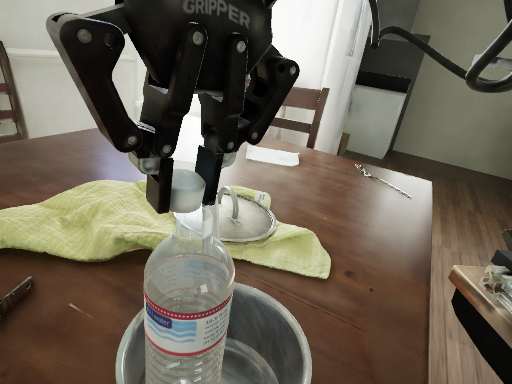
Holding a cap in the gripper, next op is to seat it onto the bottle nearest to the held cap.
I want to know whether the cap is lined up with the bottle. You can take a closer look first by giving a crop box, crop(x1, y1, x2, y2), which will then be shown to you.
crop(120, 150, 230, 260)
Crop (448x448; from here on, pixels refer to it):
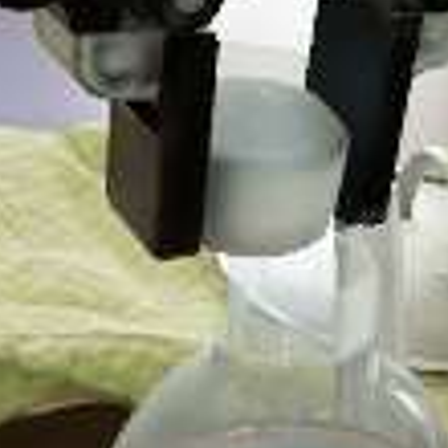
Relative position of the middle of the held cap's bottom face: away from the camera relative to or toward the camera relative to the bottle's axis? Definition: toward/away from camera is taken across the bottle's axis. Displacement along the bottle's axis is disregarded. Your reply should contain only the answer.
Away
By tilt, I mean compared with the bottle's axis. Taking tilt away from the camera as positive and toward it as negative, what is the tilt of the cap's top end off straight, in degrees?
-8.1°
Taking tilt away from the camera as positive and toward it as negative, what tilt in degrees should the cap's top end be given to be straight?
+8.1°
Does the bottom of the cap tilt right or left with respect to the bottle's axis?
Left
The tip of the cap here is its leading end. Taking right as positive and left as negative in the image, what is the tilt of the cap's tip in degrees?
-7.0°
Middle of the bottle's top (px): (304, 261)
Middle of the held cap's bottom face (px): (242, 202)
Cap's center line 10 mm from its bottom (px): (252, 152)
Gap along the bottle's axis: 6 mm
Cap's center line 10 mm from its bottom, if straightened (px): (244, 147)
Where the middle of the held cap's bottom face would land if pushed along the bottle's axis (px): (241, 234)
